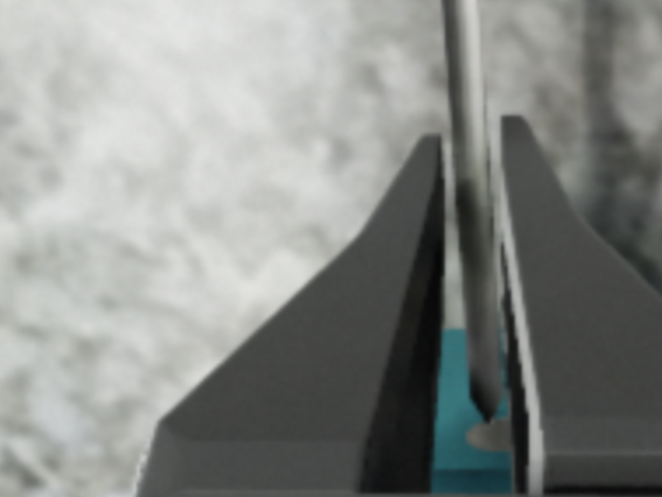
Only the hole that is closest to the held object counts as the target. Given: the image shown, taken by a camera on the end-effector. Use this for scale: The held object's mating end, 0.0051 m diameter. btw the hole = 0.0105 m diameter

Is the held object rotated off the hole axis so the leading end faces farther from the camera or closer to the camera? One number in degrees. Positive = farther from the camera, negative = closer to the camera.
15
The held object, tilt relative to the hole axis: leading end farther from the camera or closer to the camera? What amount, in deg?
15 deg farther
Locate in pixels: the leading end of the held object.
(488, 421)
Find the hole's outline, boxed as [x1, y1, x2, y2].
[470, 419, 540, 449]
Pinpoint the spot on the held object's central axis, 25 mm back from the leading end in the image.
(479, 283)
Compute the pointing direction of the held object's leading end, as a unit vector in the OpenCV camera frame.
[0.07, 0.87, 0.50]
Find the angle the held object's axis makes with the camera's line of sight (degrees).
51
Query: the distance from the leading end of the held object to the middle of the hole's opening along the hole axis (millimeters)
2.1
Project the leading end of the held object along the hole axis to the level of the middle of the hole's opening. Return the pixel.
(489, 434)
